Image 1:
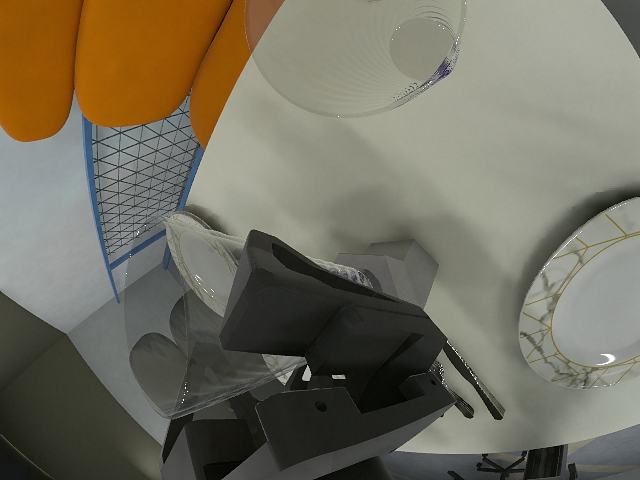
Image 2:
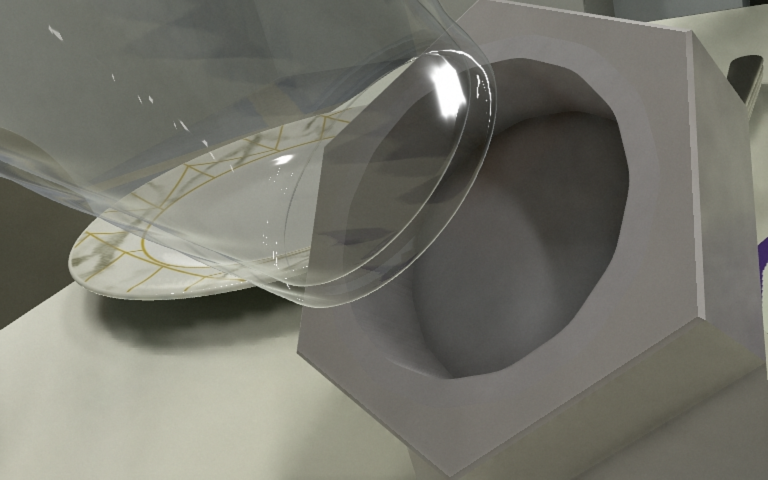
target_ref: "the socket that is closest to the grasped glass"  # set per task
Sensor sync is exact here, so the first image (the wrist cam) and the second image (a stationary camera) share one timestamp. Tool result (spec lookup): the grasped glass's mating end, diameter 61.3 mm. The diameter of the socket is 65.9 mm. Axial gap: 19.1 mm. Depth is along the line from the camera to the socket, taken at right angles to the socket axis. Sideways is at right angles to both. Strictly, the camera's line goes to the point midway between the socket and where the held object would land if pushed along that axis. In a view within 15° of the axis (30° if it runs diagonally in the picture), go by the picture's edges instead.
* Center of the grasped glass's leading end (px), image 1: x=343, y=303
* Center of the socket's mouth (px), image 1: x=351, y=304
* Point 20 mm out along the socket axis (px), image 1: x=335, y=303
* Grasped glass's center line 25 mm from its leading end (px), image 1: x=325, y=305
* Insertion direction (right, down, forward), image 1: [0.72, 0.23, 0.66]
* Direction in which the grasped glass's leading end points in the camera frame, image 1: [0.60, 0.12, 0.79]
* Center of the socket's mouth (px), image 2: x=466, y=211
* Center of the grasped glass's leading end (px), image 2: x=375, y=169
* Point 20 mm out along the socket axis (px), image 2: x=402, y=172
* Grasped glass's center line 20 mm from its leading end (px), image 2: x=294, y=109
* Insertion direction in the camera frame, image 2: [0.64, 0.32, 0.70]
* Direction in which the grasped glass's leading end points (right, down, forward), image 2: [0.69, 0.46, 0.56]
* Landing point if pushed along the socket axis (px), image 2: x=436, y=205
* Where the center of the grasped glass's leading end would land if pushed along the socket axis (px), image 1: x=358, y=304
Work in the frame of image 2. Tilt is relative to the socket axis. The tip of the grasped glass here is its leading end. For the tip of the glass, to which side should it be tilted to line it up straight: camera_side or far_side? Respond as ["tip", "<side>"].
["tip", "far_side"]
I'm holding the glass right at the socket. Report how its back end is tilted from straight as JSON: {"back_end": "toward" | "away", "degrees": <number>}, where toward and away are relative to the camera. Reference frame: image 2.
{"back_end": "away", "degrees": 11}
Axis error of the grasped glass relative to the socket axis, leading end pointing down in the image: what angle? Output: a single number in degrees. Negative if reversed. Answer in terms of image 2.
5
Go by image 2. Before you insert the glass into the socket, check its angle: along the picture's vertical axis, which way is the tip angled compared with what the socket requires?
Down
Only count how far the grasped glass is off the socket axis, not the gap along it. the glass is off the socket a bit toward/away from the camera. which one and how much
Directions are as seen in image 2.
away, 7.7 mm
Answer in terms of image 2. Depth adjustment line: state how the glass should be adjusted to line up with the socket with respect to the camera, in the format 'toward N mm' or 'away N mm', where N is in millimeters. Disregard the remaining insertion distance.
toward 7.7 mm
